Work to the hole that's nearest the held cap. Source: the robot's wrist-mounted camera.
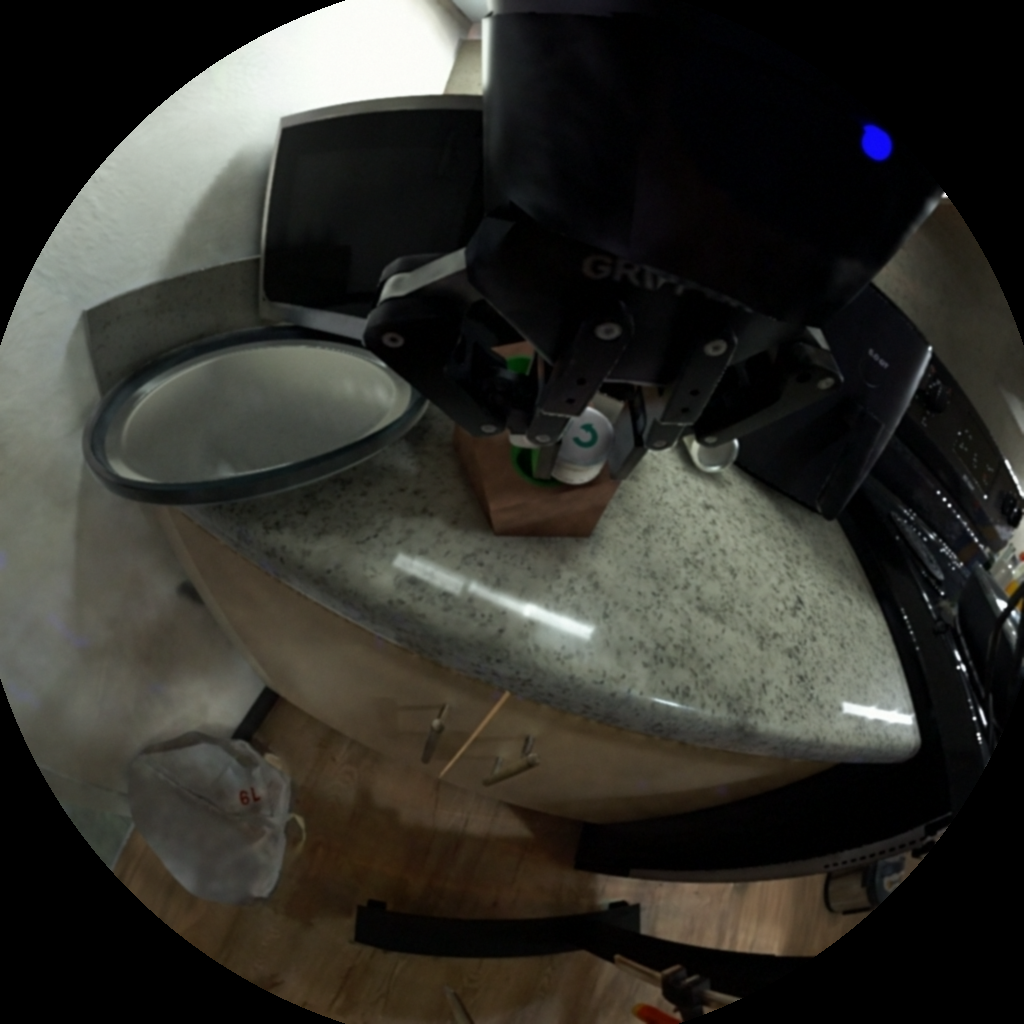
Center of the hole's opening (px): (547, 453)
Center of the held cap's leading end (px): (572, 454)
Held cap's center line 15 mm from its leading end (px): (578, 441)
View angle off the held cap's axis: 24.4 degrees
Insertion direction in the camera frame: [0.03, 0.32, 0.95]
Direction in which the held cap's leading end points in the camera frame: [-0.02, 0.23, 0.97]
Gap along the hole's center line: 7.3 mm
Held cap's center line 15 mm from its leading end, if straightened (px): (576, 438)
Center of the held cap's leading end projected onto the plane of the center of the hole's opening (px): (570, 461)

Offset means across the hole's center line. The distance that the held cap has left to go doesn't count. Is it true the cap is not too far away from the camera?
Yes

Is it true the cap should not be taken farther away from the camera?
No

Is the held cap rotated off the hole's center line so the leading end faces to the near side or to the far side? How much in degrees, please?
Far side, 4.7 degrees

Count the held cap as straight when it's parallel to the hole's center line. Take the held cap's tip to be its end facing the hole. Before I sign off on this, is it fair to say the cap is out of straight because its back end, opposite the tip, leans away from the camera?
No

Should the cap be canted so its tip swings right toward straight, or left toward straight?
Right

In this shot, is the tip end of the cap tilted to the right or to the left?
It's tilted to the left.
